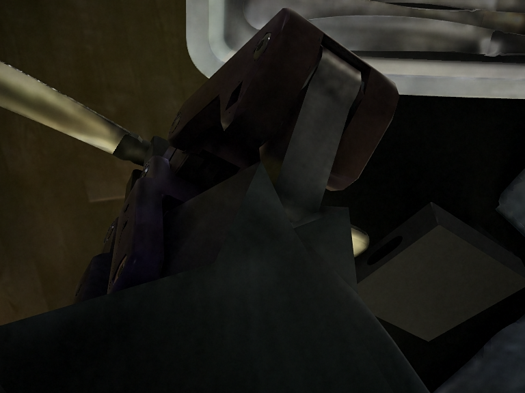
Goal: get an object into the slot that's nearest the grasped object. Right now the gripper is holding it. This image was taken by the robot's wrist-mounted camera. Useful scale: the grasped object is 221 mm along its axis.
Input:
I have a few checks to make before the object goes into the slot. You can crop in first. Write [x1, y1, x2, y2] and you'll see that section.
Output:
[320, 190, 430, 300]
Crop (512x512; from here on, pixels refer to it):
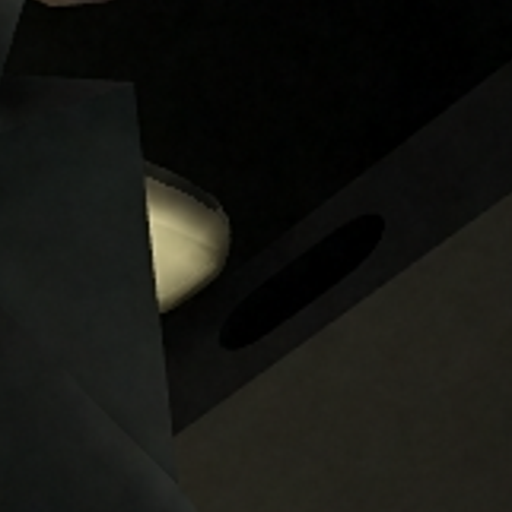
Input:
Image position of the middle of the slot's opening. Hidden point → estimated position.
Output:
[299, 283]
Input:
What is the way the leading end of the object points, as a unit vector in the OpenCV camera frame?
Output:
[0.81, 0.37, 0.46]
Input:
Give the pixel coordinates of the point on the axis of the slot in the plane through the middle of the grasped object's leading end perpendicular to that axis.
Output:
[278, 271]
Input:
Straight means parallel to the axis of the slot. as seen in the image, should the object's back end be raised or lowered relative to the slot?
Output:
it should be raised.
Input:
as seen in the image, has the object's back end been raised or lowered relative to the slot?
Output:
it's been lowered.
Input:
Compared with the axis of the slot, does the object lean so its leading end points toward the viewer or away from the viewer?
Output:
Away
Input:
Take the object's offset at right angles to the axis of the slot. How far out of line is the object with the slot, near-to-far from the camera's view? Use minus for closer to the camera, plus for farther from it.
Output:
+10.0 mm
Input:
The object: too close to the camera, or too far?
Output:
Too far
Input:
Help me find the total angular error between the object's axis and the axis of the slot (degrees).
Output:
7°
